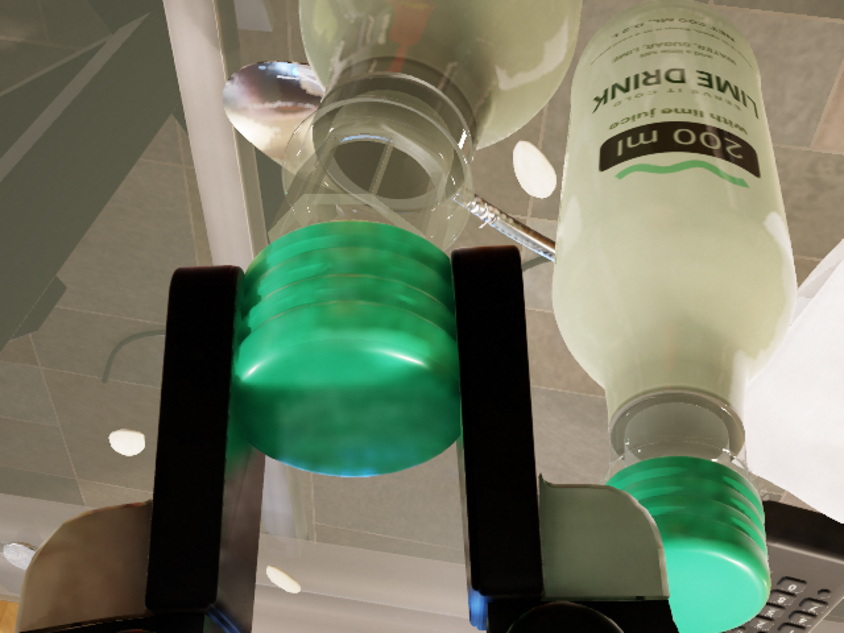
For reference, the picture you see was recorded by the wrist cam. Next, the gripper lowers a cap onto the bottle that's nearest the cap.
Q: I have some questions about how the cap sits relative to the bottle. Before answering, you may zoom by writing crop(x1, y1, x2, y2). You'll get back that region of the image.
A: crop(210, 80, 550, 420)
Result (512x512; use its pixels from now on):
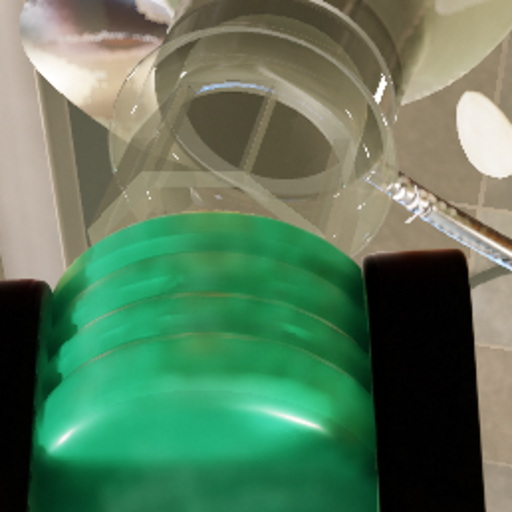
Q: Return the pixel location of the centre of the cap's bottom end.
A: (218, 327)
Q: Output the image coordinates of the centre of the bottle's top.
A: (211, 272)
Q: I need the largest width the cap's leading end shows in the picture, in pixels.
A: 340 px
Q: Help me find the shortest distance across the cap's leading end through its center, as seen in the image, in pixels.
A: 229 px
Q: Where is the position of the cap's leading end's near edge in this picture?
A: (264, 207)
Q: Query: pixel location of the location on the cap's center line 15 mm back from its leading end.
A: (212, 488)
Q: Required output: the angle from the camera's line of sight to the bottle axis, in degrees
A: 41 degrees
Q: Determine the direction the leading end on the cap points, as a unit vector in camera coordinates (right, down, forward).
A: [-0.02, -0.76, 0.65]
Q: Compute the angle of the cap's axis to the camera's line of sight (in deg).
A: 48 degrees
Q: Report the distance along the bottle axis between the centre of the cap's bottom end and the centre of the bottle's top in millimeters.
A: 6.4 mm
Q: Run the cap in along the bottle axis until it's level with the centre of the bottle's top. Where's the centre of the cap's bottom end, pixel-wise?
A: (236, 275)
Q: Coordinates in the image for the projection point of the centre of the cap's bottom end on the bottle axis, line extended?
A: (193, 323)
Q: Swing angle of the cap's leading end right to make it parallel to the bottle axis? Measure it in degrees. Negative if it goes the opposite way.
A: +12
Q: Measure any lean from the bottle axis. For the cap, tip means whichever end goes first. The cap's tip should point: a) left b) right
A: b
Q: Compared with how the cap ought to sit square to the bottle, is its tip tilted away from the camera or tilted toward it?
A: Toward it
